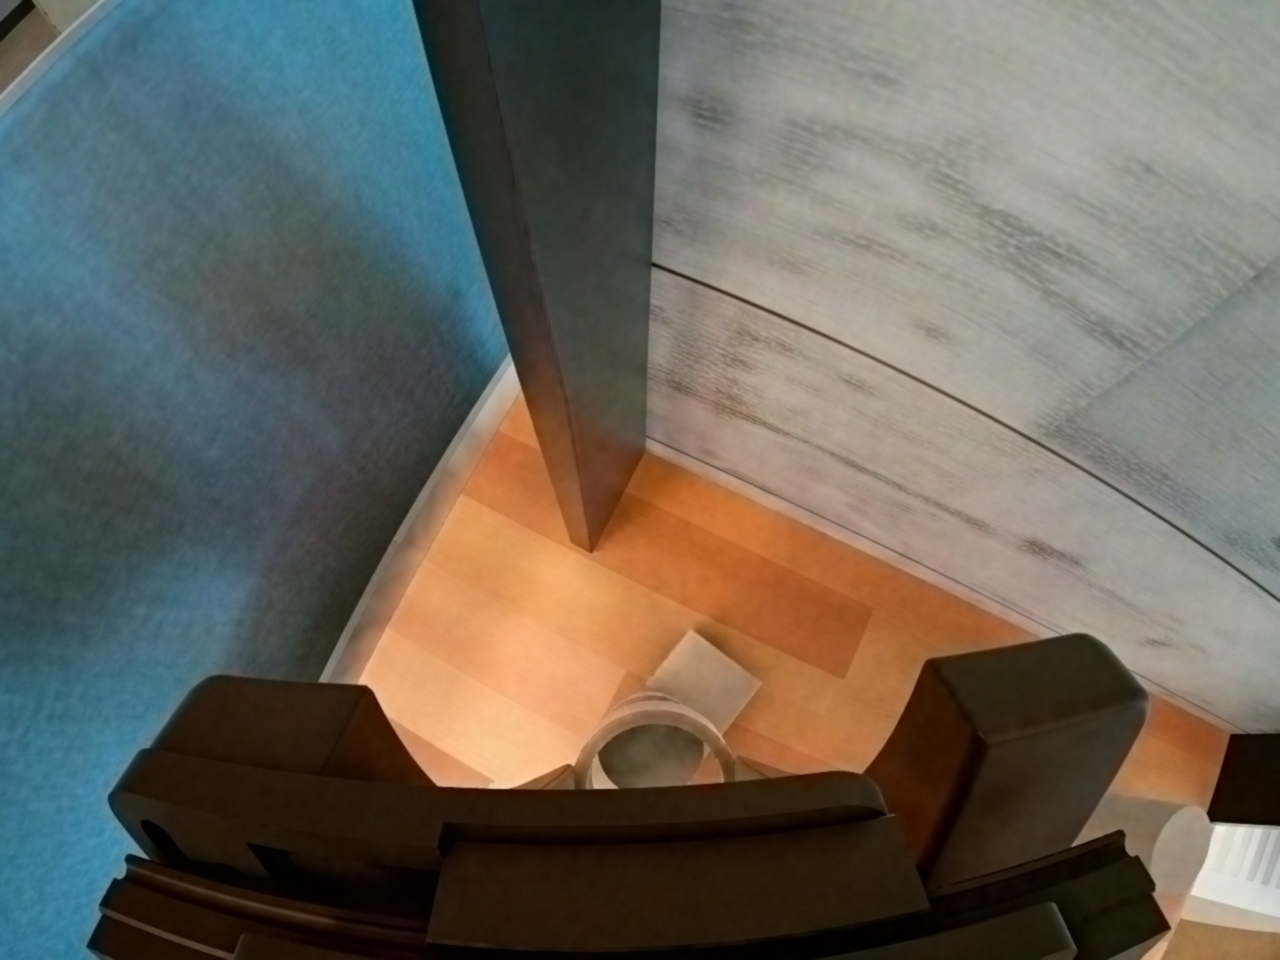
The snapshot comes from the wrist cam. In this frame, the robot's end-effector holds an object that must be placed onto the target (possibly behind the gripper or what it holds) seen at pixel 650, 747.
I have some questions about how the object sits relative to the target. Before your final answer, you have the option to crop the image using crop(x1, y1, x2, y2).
crop(530, 660, 760, 890)
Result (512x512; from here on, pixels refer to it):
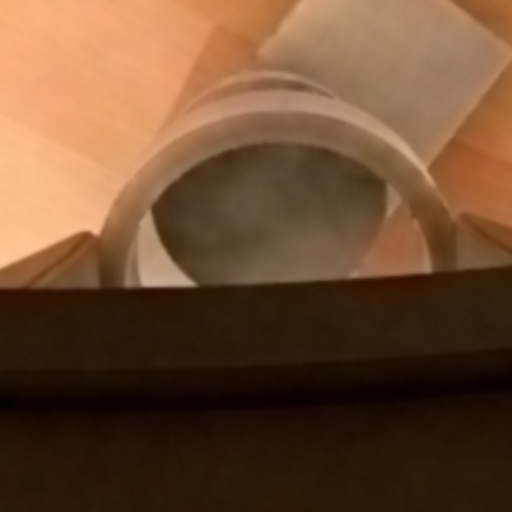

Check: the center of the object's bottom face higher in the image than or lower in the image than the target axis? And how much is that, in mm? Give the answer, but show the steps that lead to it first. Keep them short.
Leading end at (277, 252), target at (269, 194)
Gap along the axis ≈ 3.7 mm
Pushed straight on, it lands at (276, 248)
Its miss has a component of 53.6 px toward the bottom of the picture
Scale that way ≈ 8.0 px/mm
Offset = 53.6 / 8.0 = 6.7 mm
Final answer: Lower, 6.7 mm

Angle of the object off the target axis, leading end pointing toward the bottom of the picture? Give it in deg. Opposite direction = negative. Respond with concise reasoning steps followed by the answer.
Leading end at (277, 252)
10 mm back along its center line: (278, 275)
If it were straight, that would be at (278, 267)
The difference has a component of 8.6 px toward the bottom of the picture
At about 8.58 px/mm, that's 8.6 / 8.58 = 1.0 mm
Its back end leans asin(1.0 / 10) = 6° that way, so its leading end points toward the top of the picture
Final answer: -6
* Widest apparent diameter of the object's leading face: 341 px
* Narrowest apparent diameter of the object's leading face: 316 px
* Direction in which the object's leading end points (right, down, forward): [0.01, 0.20, 0.98]
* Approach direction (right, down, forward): [0.01, 0.29, 0.96]
